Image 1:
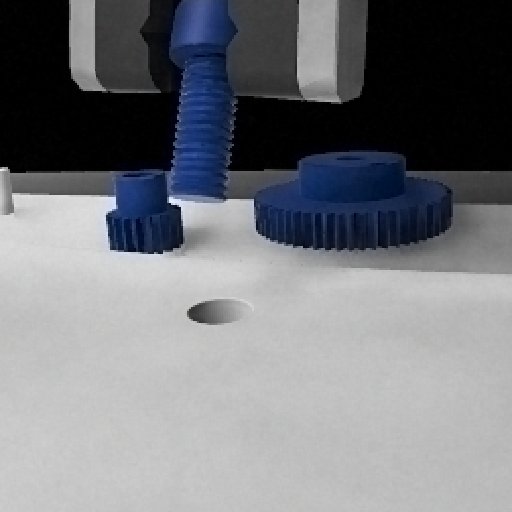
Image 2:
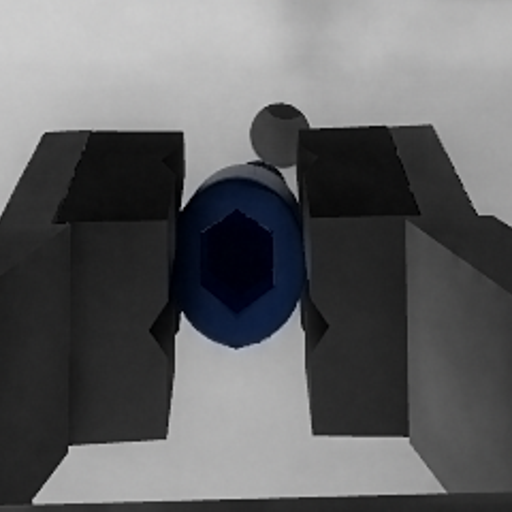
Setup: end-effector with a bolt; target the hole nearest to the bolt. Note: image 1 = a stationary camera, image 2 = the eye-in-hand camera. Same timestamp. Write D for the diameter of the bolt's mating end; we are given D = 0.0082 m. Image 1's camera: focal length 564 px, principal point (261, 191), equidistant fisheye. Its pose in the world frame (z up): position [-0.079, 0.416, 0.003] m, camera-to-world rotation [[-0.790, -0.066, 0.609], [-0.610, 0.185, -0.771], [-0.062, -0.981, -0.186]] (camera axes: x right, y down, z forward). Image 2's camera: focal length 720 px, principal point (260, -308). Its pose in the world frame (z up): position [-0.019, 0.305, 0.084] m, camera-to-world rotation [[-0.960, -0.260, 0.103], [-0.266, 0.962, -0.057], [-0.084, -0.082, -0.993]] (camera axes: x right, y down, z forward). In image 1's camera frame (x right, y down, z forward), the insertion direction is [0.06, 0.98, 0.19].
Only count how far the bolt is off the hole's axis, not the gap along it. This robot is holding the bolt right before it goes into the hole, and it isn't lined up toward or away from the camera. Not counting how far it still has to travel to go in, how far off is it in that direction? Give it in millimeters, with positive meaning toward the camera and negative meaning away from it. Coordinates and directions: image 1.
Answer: -1.3 mm

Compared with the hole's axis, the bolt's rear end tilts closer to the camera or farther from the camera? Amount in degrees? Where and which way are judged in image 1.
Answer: farther, 18 deg

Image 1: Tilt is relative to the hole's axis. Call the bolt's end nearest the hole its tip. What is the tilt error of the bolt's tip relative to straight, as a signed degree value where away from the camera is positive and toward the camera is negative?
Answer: -18°

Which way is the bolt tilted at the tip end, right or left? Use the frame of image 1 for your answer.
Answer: Left

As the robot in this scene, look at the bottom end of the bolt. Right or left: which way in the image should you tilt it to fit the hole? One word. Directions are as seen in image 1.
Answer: right
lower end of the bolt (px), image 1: (197, 199)
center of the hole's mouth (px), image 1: (219, 310)
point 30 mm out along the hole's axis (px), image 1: (202, 95)
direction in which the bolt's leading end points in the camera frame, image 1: [-0.09, 0.99, -0.14]
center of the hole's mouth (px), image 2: (280, 135)
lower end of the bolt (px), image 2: (257, 198)
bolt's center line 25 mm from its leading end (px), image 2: (239, 250)
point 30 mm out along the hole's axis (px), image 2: (265, 283)
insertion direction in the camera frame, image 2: [0.08, 0.08, 0.99]
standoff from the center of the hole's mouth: 16.0 mm
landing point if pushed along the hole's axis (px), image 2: (267, 132)
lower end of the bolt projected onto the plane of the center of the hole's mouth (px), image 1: (207, 307)
